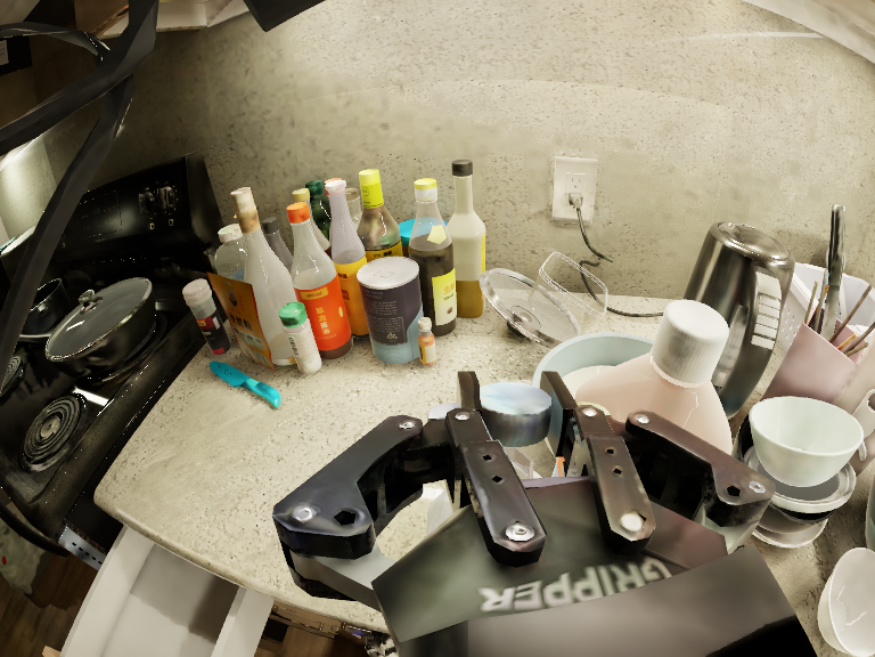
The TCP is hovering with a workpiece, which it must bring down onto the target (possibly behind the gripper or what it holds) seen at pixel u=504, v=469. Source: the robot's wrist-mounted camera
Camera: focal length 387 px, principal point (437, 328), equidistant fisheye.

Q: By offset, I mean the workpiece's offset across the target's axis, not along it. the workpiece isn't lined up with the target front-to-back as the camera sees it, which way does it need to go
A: forward, toward the camera
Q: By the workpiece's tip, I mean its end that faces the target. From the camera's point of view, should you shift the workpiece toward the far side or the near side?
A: The near side
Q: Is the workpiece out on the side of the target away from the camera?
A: Yes
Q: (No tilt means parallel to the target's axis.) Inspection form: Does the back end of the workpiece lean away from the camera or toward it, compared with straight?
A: The back end leans 23° away from the camera.
